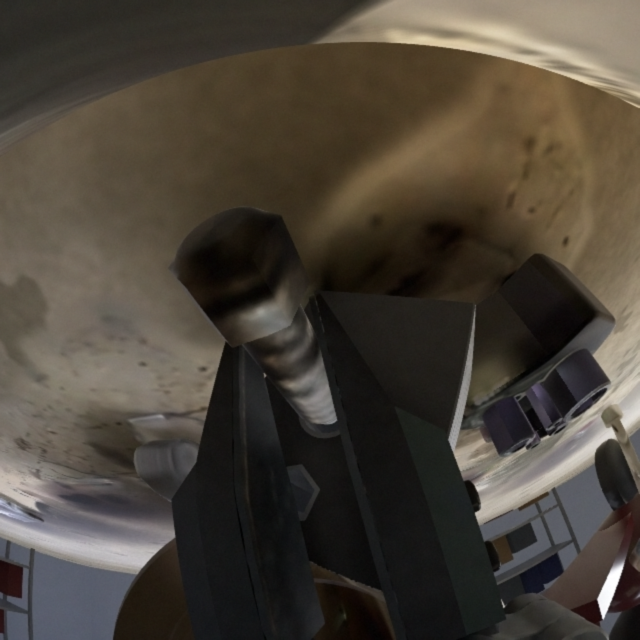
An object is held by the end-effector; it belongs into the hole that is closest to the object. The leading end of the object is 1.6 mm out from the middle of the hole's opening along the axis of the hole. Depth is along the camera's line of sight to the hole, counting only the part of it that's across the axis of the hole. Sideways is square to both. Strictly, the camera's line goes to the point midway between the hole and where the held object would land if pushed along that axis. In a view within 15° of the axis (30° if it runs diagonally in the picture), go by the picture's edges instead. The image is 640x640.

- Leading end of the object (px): (329, 414)
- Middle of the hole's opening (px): (327, 408)
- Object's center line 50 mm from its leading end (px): (227, 253)
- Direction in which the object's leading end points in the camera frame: [0.31, 0.66, 0.69]
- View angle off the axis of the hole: 32°
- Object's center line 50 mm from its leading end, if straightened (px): (219, 257)
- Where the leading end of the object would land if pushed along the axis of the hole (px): (331, 417)
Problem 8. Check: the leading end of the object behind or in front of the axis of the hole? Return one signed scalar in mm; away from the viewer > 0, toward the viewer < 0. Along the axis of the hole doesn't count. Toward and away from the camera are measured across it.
-2.7
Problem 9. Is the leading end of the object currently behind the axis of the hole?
No
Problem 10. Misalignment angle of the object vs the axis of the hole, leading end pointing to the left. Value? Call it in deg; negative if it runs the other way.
+1
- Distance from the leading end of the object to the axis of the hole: 2.8 mm
